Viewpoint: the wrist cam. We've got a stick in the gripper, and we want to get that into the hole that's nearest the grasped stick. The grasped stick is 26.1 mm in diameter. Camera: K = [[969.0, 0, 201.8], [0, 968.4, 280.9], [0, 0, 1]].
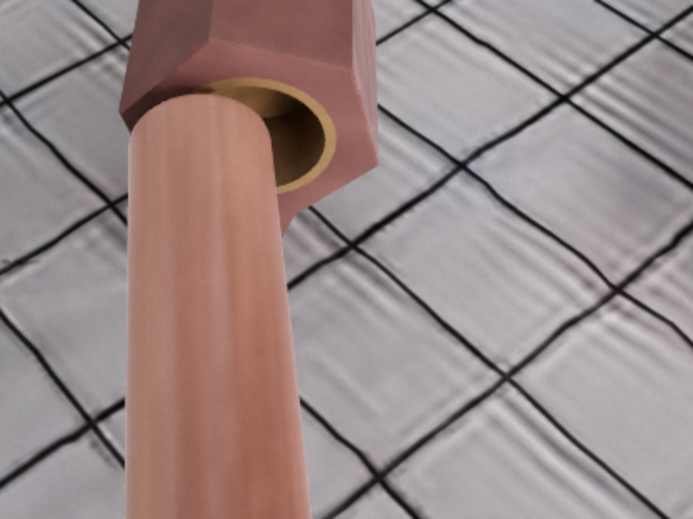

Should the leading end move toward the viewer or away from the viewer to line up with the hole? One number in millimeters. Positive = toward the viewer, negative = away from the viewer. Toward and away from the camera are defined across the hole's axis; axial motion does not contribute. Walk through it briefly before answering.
Leading end at (199, 143), hole at (250, 141)
Gap along the axis ≈ 6.2 mm
Pushed straight in, it lands at (202, 118)
Its miss has a component of 17.5 px toward the viewer
Scale that way ≈ 3.67 px/mm
Offset = 17.5 / 3.67 = 4.8 mm
Answer: -4.8
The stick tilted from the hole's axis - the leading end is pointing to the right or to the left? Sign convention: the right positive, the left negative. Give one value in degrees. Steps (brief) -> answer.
Leading end at (199, 143)
50 mm back along its center line: (210, 376)
If it were straight, that would be at (171, 380)
The difference has a component of 38.6 px to the right
At about 6.47 px/mm, that's 38.6 / 6.47 = 6.0 mm
Its back end leans asin(6.0 / 50) = 7° that way, so its leading end points to the left
Answer: -7
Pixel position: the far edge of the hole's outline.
(244, 188)
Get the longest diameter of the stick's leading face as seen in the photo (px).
141 px
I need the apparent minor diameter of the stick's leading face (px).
100 px
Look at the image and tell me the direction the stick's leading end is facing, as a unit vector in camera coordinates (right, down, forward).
[-0.04, -0.80, 0.60]
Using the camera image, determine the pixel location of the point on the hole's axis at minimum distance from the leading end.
(248, 165)
